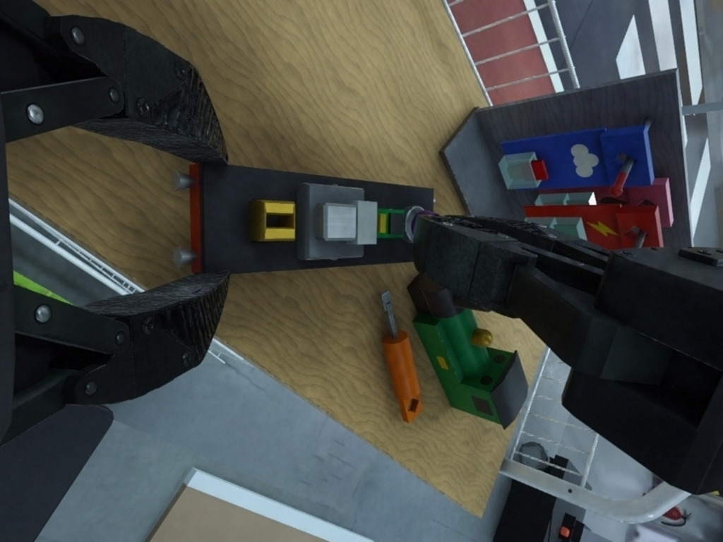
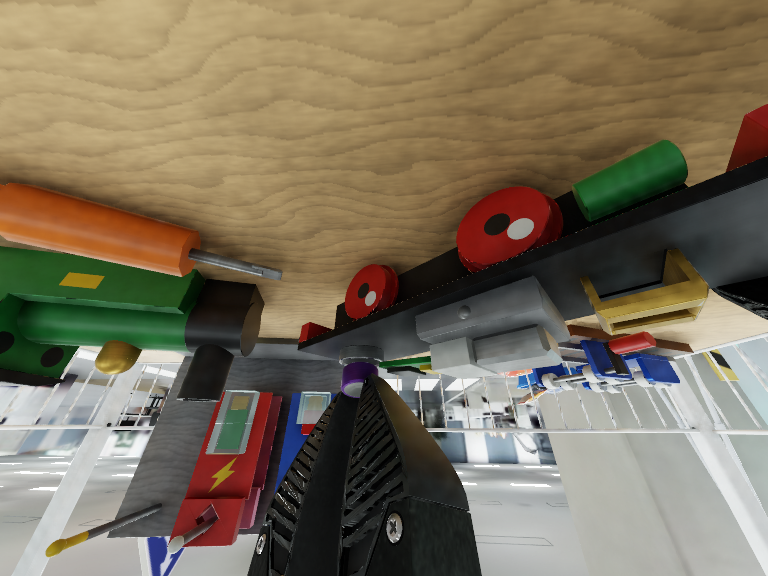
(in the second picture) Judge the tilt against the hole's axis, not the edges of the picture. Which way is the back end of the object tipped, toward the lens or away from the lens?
Toward the lens

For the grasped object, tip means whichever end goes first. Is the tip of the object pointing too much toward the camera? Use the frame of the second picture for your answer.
No
